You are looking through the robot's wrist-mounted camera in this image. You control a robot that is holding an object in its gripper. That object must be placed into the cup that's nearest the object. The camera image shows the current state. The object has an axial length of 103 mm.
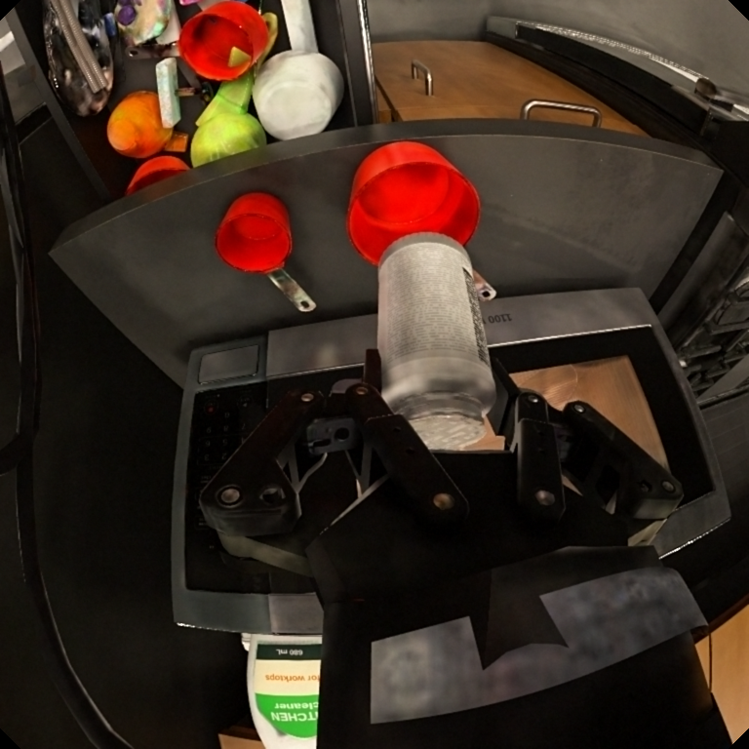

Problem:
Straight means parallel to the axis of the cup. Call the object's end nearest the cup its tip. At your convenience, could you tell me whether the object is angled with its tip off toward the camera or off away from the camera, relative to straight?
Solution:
Away
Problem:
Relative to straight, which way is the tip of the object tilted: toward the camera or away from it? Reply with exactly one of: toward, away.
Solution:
away
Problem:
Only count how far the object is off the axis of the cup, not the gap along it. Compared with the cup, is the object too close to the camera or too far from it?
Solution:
Too close
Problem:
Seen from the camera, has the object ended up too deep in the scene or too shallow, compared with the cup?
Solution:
Too shallow
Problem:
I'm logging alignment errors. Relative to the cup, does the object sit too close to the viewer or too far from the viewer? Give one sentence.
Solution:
It sits too close to the viewer.
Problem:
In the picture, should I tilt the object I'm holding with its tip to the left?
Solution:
Yes
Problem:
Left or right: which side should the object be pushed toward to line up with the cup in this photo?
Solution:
right
